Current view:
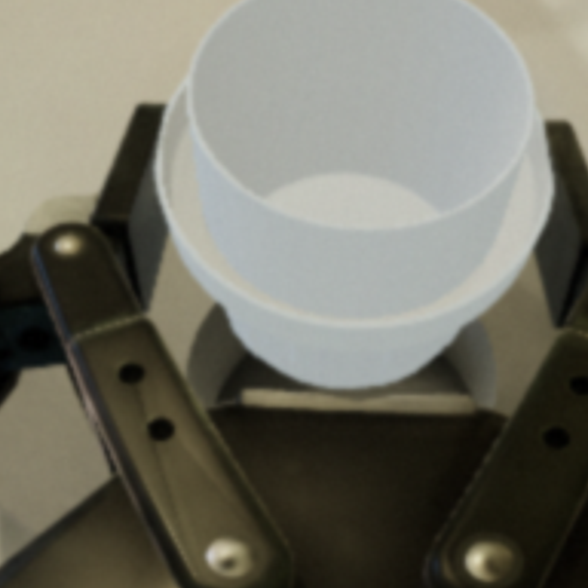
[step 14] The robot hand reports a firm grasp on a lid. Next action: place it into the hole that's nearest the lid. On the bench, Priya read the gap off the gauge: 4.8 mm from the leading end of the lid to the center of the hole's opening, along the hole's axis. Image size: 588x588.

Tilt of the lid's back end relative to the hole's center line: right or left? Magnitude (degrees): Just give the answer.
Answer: 3.4° right
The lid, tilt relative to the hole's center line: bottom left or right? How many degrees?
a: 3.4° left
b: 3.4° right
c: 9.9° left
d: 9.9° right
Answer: a
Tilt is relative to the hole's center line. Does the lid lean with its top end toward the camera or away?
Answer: toward
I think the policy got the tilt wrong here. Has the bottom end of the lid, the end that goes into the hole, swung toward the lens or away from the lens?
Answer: away
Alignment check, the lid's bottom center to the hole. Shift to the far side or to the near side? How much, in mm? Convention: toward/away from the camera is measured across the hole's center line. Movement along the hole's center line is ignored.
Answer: 22.9 mm to the near side
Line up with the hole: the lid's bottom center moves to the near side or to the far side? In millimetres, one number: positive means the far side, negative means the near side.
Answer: -22.9
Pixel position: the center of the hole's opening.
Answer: [340, 371]
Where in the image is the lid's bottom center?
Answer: [345, 273]
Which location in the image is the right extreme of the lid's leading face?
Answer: [470, 269]
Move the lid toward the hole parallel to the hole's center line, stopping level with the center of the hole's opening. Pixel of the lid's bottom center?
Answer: [345, 284]
